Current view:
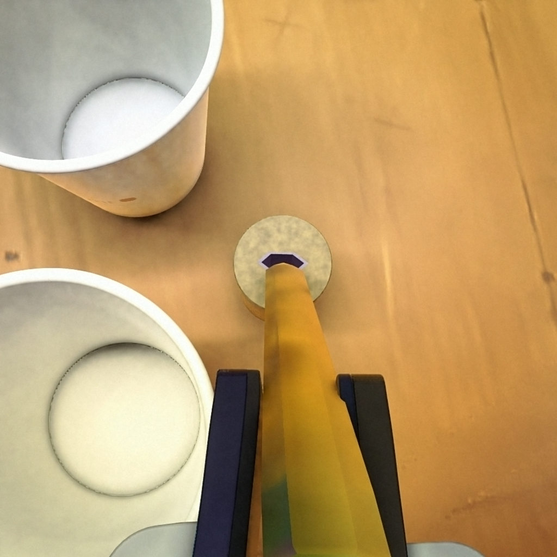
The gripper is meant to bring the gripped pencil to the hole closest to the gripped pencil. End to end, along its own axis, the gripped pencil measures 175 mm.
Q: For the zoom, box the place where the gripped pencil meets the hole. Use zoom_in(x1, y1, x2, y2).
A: zoom_in(220, 200, 340, 320)
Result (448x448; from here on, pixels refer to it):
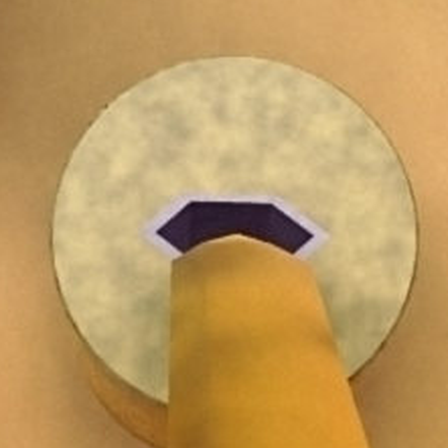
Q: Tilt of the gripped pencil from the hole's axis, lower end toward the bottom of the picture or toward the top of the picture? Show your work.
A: Lower end at (237, 236)
50 mm back along its center line: (252, 340)
If it were straight, that would be at (256, 120)
The difference has a component of 213.6 px toward the bottom of the picture
At about 13.36 px/mm, that's 213.6 / 13.36 = 16.0 mm
Its top leans asin(16.0 / 50) = 19° that way, so its lower end points toward the top of the picture
Answer: Up
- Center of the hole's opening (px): (234, 234)
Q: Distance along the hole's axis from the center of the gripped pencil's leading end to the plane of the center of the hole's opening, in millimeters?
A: Can't tell exactly from nearly end-on: about 0 to 9 mm. A side view would help.
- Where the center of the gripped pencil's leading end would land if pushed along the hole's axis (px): (237, 237)
